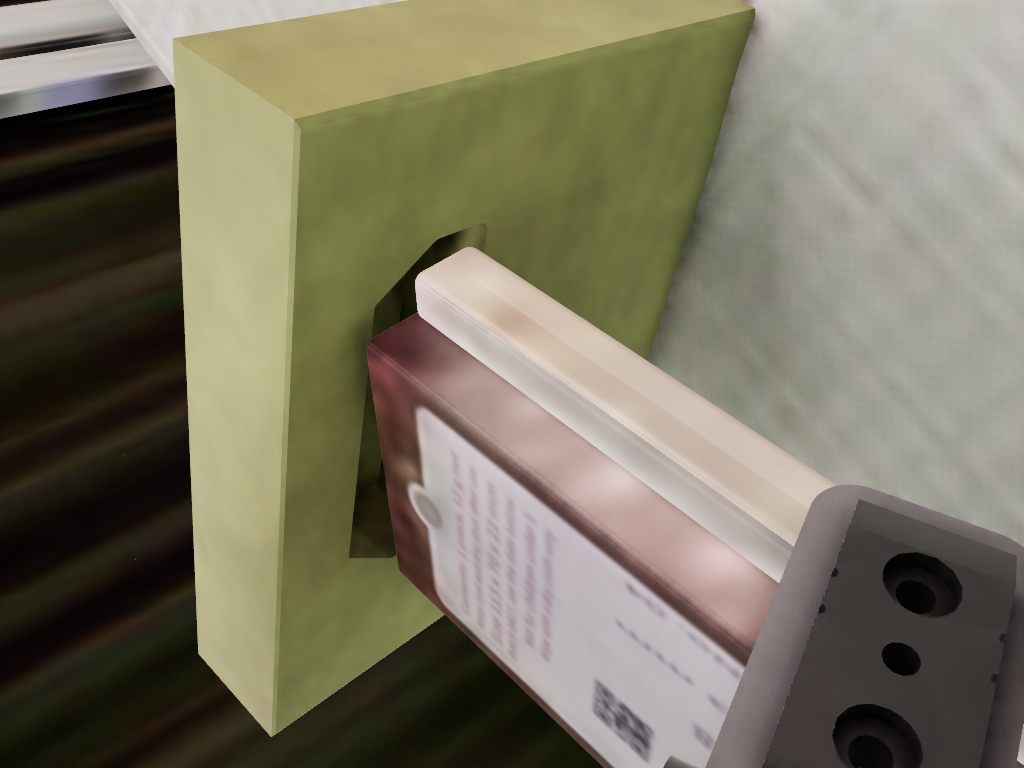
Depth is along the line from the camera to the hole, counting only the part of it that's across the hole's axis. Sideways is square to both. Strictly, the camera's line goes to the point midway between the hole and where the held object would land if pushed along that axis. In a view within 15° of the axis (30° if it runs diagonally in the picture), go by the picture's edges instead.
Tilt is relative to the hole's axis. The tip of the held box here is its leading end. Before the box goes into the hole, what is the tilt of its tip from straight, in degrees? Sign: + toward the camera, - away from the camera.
-4°
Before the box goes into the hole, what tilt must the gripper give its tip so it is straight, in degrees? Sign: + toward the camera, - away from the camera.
+4°
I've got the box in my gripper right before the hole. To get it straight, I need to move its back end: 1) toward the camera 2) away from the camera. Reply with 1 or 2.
2
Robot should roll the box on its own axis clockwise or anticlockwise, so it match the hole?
clockwise
